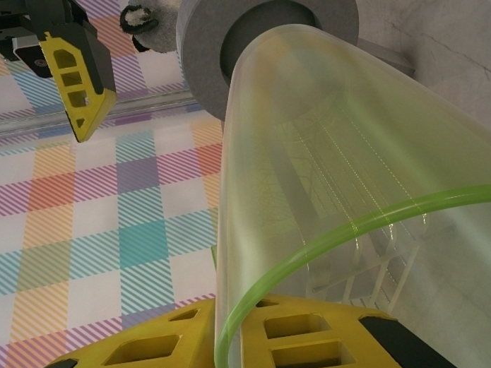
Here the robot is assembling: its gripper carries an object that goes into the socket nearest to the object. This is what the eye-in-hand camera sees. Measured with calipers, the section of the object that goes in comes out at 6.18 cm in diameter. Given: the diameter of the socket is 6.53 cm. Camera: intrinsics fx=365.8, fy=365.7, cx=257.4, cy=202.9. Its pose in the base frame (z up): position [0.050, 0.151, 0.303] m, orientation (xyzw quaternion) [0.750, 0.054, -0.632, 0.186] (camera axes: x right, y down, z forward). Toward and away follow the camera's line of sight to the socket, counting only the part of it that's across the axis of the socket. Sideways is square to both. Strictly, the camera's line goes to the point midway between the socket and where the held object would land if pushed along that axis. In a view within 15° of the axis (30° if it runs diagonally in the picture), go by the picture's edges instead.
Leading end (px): [288, 86]
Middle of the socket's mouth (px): [272, 56]
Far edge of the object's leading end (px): [311, 130]
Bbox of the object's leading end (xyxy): [231, 23, 345, 137]
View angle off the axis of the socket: 35°
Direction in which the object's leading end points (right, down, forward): [-0.13, -0.64, 0.76]
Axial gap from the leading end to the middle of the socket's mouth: 46.9 mm
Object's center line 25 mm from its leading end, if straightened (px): [305, 117]
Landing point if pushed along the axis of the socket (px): [264, 38]
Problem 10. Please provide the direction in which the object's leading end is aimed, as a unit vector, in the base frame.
[-0.93, 0.34, -0.11]
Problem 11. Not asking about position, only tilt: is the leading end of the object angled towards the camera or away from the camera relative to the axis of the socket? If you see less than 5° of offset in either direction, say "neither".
Away
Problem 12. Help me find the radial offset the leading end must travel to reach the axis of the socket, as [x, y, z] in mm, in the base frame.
[-6.6, -10.1, -5.1]
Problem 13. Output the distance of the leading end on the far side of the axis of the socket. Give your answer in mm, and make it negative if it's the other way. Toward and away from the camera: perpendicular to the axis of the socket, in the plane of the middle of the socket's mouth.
-13.1
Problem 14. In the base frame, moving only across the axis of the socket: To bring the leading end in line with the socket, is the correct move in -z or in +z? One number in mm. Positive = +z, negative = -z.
-5.1
